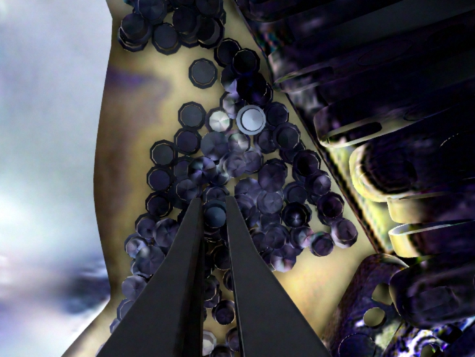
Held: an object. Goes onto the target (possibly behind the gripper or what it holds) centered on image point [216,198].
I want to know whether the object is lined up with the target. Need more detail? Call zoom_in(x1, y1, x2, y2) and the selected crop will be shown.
zoom_in(170, 150, 270, 250)
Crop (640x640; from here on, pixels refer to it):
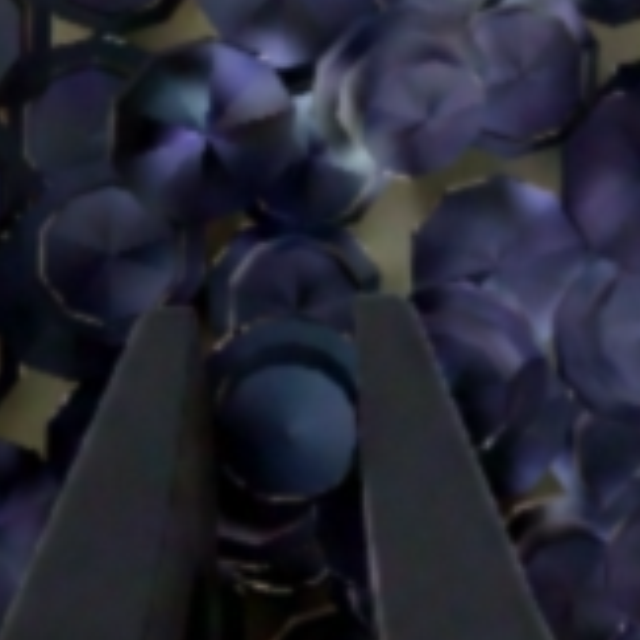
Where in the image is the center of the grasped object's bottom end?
(289, 407)
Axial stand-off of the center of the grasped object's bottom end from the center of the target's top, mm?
Hard to tell when looking along the axis: about 0 to 15 mm. A side view would settle it.
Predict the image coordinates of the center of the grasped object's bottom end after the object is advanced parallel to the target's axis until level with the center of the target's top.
(284, 376)
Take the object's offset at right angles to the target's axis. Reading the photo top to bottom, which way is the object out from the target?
Toward the bottom
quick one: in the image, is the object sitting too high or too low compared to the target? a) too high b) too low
b
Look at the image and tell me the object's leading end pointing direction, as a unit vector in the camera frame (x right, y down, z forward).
[-0.05, -0.22, 0.97]
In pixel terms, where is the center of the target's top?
(297, 312)
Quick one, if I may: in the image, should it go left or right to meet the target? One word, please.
right
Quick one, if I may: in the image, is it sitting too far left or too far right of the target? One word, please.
left
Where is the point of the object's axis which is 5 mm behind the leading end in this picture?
(287, 432)
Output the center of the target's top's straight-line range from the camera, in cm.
14.3 cm
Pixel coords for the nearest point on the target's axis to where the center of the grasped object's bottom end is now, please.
(302, 339)
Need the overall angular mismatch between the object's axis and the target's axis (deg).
4°
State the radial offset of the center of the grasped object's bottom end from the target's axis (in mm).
5 mm
